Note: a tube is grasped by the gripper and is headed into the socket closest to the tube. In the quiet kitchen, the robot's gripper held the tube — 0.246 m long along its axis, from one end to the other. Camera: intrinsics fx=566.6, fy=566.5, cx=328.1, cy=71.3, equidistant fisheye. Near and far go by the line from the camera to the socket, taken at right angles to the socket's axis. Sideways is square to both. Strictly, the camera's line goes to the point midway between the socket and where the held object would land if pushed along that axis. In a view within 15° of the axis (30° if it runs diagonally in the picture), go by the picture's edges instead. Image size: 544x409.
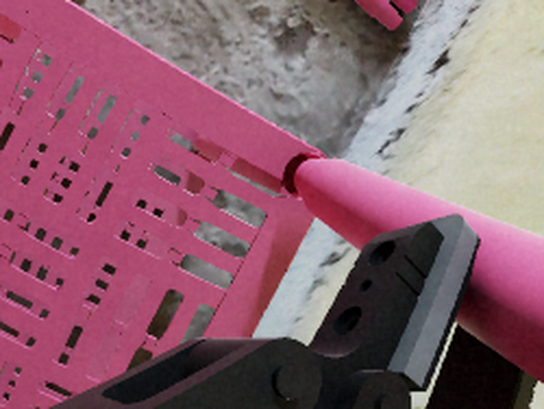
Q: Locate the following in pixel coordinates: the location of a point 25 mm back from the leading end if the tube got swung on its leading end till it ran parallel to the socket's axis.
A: (336, 186)
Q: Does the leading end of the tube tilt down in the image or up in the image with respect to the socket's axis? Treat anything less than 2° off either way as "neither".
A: up
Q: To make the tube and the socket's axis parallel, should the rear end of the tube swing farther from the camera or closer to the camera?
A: farther
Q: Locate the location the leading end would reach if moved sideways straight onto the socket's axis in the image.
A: (313, 178)
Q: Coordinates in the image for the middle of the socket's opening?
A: (306, 176)
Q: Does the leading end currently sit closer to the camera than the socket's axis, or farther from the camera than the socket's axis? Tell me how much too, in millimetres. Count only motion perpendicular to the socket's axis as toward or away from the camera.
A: 0.6 mm farther
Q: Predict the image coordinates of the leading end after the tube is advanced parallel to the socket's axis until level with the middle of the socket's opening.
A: (307, 176)
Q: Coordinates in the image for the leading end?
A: (314, 179)
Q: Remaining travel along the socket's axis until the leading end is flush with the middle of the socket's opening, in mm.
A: Unclear at this size: about 0 to 13 mm. A closer look would settle it.
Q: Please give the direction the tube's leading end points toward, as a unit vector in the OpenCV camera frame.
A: [-0.31, 0.01, 0.95]
